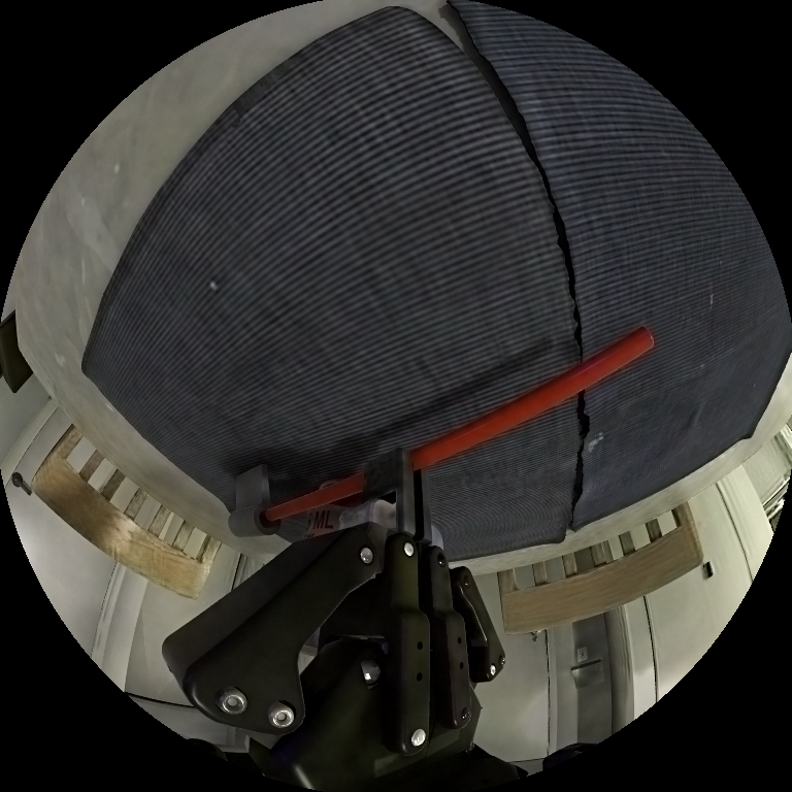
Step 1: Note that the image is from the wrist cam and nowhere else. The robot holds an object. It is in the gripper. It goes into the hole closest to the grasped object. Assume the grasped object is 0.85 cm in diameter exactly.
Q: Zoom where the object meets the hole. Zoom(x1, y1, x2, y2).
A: zoom(180, 460, 290, 570)
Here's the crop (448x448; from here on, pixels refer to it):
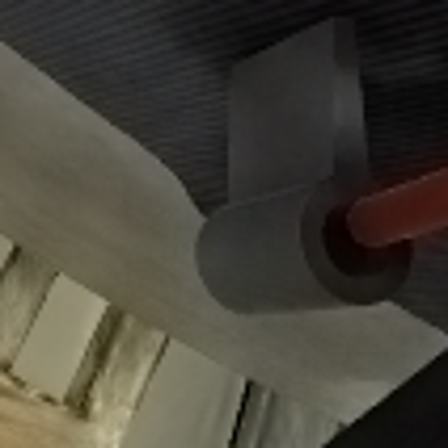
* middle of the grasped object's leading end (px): (368, 223)
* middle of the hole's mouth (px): (357, 239)
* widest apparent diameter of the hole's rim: 82 px
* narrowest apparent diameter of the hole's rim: 67 px
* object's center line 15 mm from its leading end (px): (412, 209)
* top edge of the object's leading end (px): (361, 199)
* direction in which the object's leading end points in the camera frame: [-0.78, 0.46, 0.43]
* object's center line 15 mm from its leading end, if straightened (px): (417, 212)
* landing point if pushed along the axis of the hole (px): (361, 225)
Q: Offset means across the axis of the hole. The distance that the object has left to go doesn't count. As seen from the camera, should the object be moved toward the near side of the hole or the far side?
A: near
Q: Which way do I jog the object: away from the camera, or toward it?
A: toward
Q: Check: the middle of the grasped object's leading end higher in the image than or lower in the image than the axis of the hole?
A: higher
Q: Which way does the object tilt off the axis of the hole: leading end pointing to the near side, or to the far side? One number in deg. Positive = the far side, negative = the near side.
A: 2.9
